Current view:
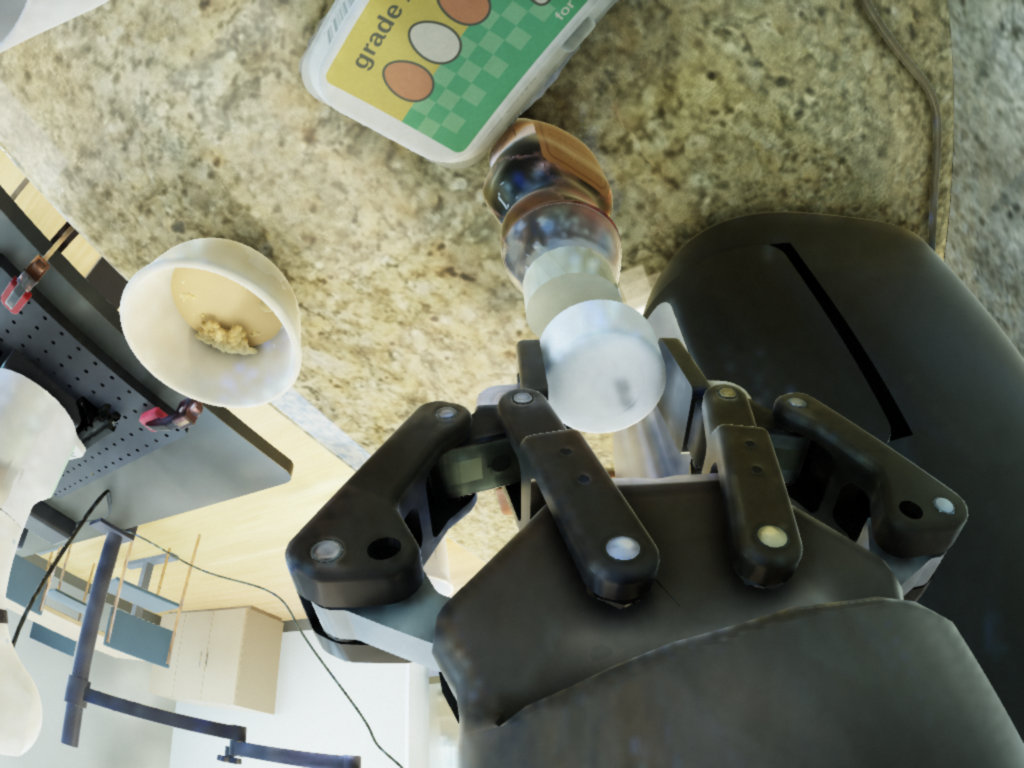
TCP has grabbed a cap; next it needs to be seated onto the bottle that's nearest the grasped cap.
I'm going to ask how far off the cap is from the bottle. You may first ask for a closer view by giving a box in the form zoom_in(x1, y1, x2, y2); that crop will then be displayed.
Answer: zoom_in(490, 190, 700, 400)
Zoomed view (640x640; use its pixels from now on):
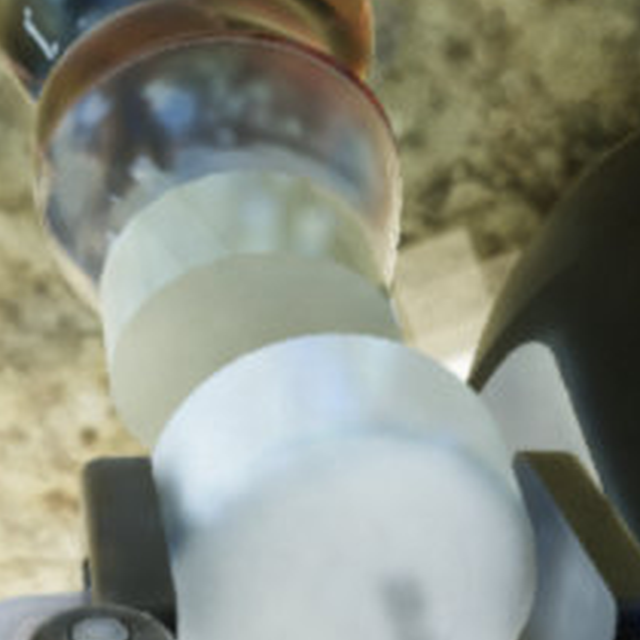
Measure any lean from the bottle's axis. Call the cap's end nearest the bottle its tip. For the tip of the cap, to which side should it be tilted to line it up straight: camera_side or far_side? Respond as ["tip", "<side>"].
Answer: ["tip", "camera_side"]
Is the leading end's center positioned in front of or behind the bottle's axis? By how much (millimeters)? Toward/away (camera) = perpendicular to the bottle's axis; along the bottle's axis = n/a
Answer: Behind, 3.3 mm
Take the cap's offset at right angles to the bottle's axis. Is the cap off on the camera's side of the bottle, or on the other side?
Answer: the other side
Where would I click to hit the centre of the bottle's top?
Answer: (257,371)
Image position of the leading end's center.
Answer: (327,500)
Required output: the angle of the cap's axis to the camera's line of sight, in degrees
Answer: 32 deg
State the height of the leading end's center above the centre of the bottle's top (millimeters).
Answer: 19.9 mm
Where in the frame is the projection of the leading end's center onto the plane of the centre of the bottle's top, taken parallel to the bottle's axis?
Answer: (299,383)
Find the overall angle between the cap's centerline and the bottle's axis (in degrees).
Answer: 15 deg
